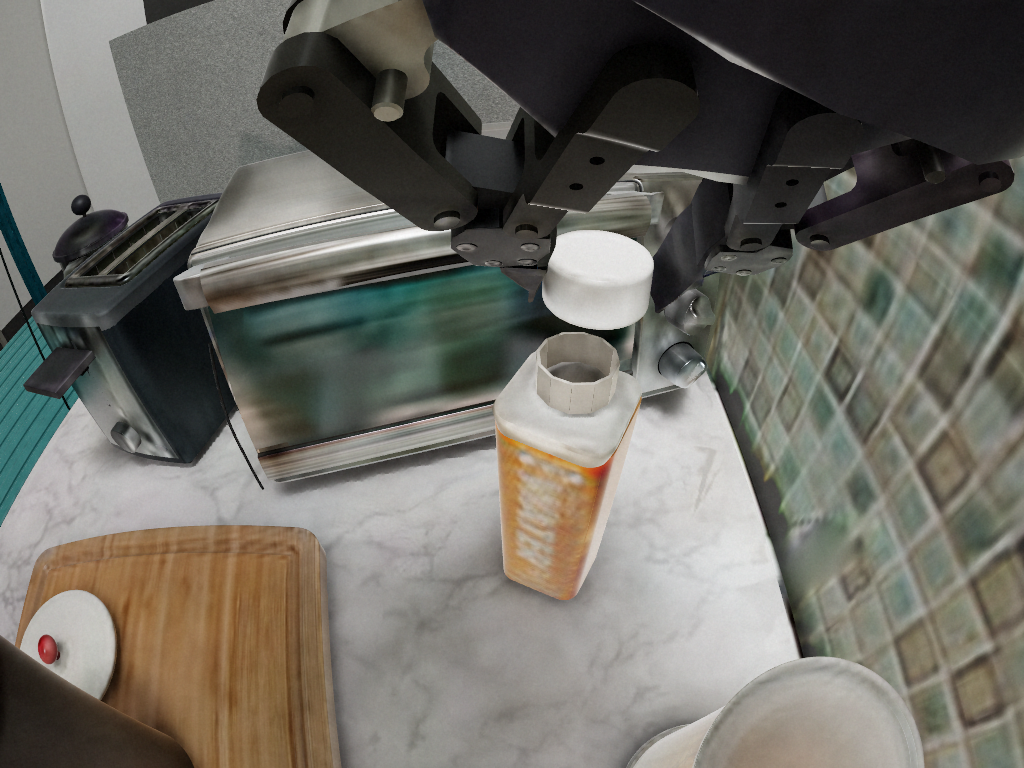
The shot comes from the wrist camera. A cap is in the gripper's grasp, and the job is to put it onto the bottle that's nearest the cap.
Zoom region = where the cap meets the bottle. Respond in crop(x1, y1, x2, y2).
crop(500, 200, 720, 420)
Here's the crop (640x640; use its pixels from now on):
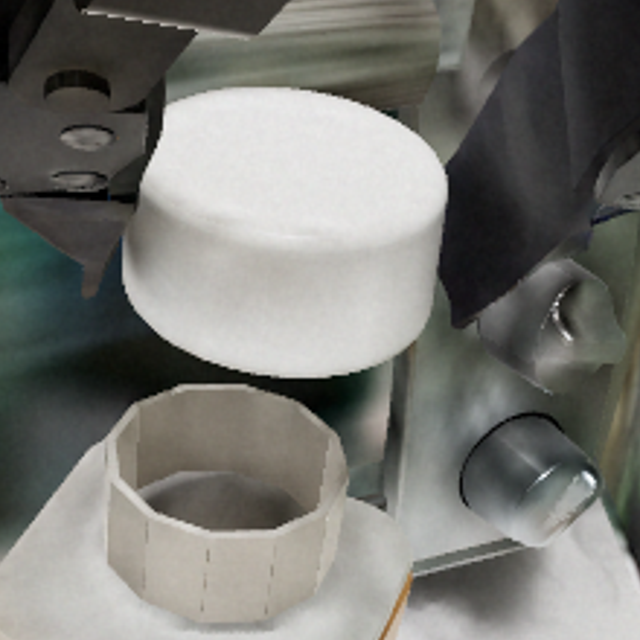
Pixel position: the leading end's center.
(277, 288)
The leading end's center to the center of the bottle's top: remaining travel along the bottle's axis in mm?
31.9 mm
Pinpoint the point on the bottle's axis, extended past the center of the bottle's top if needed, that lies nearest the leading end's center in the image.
(245, 277)
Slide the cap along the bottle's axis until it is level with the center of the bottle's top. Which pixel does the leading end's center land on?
(255, 468)
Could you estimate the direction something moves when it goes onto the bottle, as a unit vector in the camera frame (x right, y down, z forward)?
[0.00, 0.73, 0.68]
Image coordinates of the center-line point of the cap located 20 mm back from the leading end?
(292, 159)
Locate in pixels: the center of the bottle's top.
(227, 456)
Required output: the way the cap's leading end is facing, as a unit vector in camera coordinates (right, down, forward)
[0.00, 0.73, 0.69]
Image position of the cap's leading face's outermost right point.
(431, 308)
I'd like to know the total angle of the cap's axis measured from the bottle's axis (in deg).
1°
